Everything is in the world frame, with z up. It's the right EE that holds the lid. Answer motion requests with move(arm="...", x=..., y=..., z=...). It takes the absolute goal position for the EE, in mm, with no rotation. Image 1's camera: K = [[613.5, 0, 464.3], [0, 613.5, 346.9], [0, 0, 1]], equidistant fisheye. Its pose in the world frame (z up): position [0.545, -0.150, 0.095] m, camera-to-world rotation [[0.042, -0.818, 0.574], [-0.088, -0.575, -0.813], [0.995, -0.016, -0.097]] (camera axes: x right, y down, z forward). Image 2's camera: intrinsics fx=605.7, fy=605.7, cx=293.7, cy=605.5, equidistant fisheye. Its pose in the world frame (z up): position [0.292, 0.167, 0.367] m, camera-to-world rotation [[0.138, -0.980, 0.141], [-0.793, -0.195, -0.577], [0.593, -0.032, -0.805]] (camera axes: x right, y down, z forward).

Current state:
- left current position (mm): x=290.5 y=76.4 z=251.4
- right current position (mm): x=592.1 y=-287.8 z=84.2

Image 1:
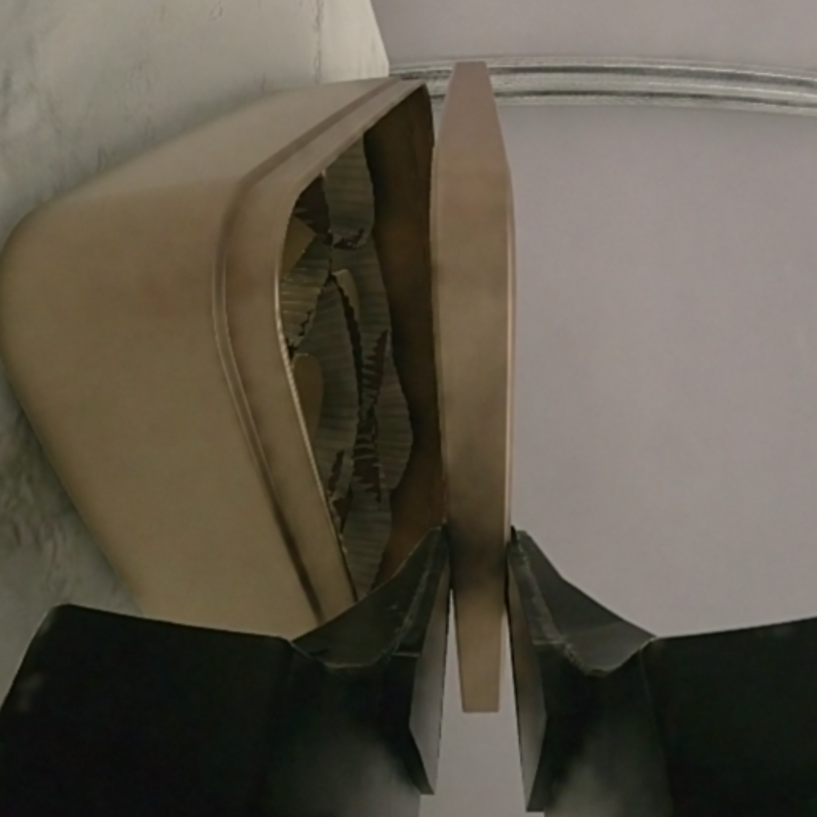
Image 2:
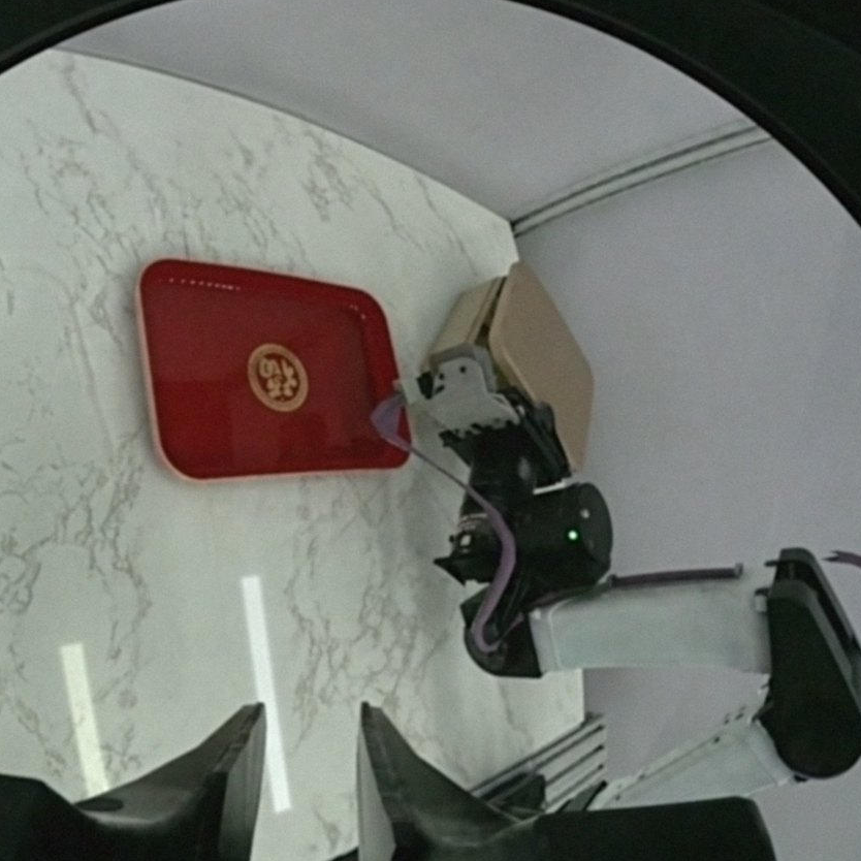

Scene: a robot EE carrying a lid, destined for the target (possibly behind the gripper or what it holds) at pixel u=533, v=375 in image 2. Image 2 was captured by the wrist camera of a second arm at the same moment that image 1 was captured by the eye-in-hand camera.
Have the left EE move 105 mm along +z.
move(arm="left", x=290.5, y=76.4, z=356.4)
